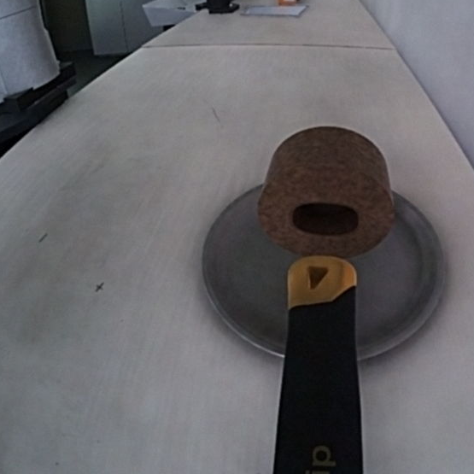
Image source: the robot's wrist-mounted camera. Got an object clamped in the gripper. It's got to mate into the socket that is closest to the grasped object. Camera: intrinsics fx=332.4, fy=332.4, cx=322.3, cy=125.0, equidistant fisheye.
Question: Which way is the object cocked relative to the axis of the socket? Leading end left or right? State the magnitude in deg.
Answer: left, 1 degree
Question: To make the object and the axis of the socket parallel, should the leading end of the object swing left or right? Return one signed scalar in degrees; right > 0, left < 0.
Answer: 1
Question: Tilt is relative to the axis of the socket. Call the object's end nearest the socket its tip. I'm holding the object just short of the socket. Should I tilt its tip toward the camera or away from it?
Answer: Toward the camera.
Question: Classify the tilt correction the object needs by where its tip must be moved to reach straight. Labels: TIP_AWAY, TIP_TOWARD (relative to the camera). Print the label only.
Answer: TIP_TOWARD
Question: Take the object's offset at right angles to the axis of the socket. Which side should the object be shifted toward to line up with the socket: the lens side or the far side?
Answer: the lens side
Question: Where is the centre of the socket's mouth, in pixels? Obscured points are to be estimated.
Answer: [325, 219]
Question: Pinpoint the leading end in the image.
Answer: [322, 265]
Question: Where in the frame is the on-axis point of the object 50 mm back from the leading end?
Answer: [319, 342]
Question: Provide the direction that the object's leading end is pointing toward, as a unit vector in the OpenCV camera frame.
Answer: [0.03, -0.40, 0.92]
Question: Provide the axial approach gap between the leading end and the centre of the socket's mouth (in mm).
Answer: 29.3 mm
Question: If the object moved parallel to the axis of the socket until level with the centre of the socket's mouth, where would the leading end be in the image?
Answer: [325, 228]
